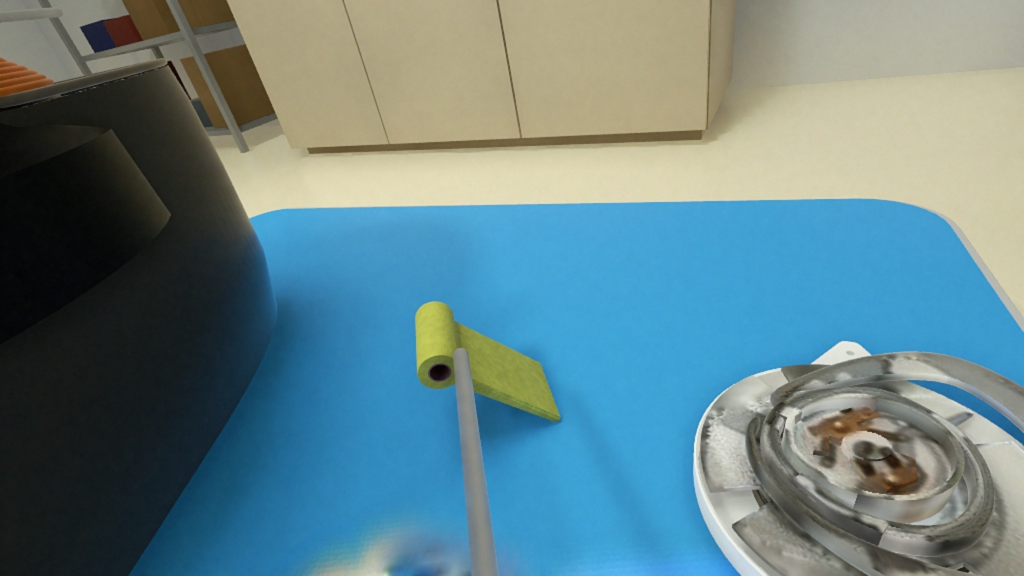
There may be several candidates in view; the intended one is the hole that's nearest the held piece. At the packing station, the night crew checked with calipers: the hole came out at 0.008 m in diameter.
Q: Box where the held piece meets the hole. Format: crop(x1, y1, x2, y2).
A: crop(400, 310, 530, 440)
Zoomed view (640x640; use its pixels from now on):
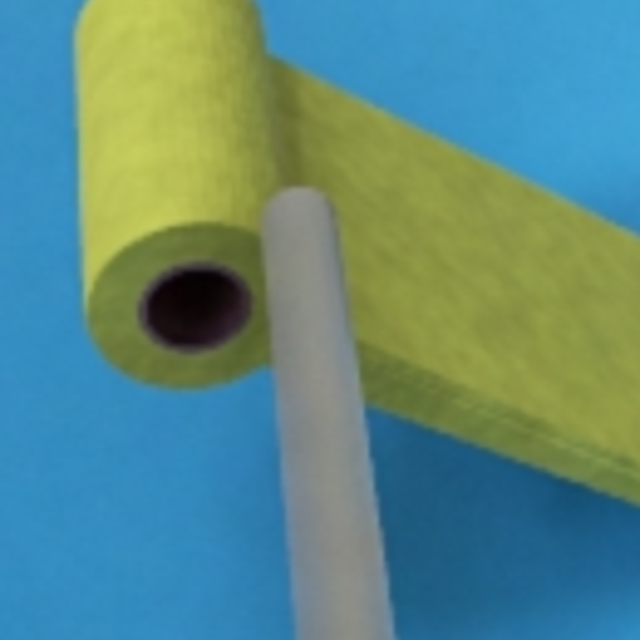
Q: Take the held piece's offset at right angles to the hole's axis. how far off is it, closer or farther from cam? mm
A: closer, 8.9 mm
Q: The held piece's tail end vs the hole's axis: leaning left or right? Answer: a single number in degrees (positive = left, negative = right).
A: 1
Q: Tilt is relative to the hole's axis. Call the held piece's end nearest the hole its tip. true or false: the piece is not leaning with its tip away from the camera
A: false
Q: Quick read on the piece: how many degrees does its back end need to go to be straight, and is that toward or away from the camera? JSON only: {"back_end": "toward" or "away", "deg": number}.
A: {"back_end": "away", "deg": 6}
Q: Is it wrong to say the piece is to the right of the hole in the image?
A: No
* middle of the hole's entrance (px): (195,308)
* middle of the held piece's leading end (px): (298,216)
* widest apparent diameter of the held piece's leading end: 76 px
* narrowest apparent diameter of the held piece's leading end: 65 px
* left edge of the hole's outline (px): (145,315)
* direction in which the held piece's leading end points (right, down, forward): [-0.16, -0.42, 0.89]
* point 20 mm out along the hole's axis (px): (211,483)
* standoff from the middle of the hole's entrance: 1.4 mm
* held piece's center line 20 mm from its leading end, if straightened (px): (325,387)
